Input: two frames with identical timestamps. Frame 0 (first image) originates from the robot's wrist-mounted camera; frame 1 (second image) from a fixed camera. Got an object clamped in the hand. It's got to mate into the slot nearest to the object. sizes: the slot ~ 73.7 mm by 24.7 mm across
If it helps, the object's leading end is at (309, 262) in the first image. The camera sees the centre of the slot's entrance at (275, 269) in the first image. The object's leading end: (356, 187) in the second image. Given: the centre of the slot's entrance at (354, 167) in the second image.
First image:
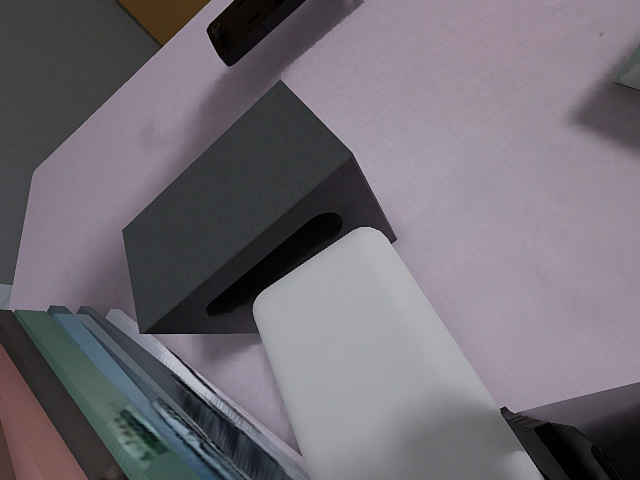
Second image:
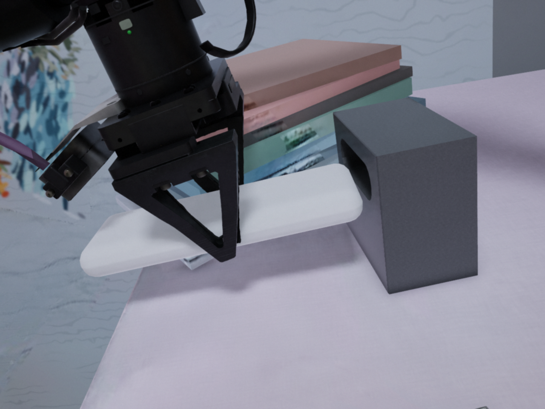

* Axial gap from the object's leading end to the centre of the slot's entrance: 3 mm
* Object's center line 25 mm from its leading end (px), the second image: (318, 195)
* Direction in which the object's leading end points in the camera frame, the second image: [0.97, -0.22, -0.08]
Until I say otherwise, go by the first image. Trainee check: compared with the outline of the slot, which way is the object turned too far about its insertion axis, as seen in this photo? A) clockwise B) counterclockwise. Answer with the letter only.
B
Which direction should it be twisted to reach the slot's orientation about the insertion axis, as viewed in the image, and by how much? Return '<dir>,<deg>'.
clockwise,3
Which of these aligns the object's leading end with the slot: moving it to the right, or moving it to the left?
Left
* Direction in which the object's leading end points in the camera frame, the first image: [-0.43, -0.81, 0.41]
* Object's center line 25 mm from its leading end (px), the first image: (333, 312)
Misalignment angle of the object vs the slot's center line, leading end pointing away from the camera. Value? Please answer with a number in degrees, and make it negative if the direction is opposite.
-6
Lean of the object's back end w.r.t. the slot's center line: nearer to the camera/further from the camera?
Further
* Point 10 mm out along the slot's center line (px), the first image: (284, 287)
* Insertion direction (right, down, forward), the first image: [-0.49, -0.72, 0.49]
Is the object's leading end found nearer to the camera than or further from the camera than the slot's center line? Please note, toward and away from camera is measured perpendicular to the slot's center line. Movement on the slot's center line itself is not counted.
Further
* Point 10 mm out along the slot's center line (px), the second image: (340, 170)
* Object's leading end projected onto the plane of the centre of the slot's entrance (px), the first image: (305, 256)
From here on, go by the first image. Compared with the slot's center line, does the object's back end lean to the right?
No
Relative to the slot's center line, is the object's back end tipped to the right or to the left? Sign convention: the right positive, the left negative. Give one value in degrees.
-5
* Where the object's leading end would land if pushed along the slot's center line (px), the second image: (361, 186)
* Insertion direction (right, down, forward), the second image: [0.98, -0.20, 0.05]
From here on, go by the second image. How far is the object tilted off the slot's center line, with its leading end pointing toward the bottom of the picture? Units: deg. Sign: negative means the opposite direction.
-1
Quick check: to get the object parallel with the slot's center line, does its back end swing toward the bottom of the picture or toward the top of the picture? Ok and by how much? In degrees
1 degree up
